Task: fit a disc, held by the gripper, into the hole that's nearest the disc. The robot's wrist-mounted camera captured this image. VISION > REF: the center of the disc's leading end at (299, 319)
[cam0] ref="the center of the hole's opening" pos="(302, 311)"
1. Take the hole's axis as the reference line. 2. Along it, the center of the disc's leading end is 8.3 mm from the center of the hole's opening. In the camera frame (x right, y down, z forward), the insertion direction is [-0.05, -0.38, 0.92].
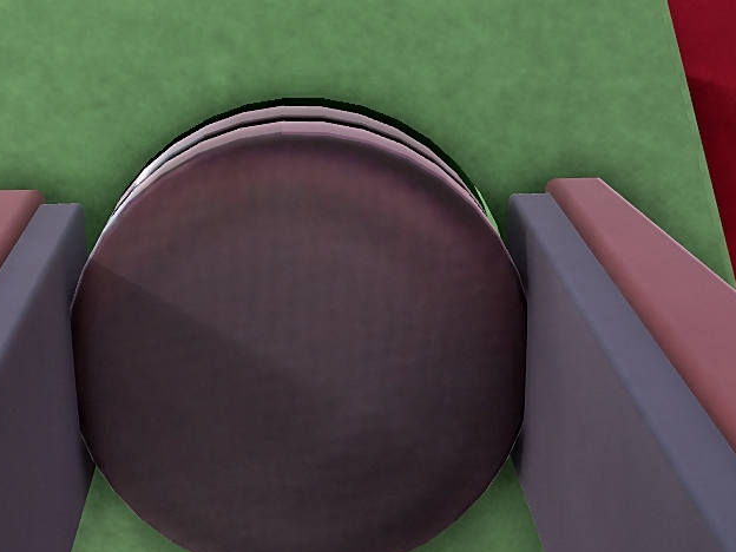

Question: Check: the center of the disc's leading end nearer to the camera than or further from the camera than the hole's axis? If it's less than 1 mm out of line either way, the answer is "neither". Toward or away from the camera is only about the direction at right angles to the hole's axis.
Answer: nearer
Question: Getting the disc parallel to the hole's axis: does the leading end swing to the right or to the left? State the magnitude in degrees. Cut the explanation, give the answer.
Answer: 1° left
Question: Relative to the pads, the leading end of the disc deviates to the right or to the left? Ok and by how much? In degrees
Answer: 0°
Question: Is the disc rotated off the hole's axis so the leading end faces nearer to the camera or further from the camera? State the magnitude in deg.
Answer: 1° further
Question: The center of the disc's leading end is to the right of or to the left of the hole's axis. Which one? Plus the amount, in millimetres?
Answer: 0.3 mm left
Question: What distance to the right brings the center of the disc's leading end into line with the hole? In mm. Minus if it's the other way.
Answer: 0.3
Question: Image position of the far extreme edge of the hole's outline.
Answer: (318, 502)
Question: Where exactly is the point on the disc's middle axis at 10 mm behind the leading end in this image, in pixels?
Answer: (301, 357)
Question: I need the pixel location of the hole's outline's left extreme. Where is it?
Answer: (92, 327)
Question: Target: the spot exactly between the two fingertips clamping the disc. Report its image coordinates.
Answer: (300, 323)
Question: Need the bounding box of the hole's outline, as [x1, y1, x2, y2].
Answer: [90, 98, 509, 502]
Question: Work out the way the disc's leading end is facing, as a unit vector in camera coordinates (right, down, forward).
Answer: [-0.04, -0.37, 0.93]
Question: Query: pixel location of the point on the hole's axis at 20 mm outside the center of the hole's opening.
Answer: (309, 391)
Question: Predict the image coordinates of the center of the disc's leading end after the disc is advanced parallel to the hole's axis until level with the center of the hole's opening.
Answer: (297, 290)
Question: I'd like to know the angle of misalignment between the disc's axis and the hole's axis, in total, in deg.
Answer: 1
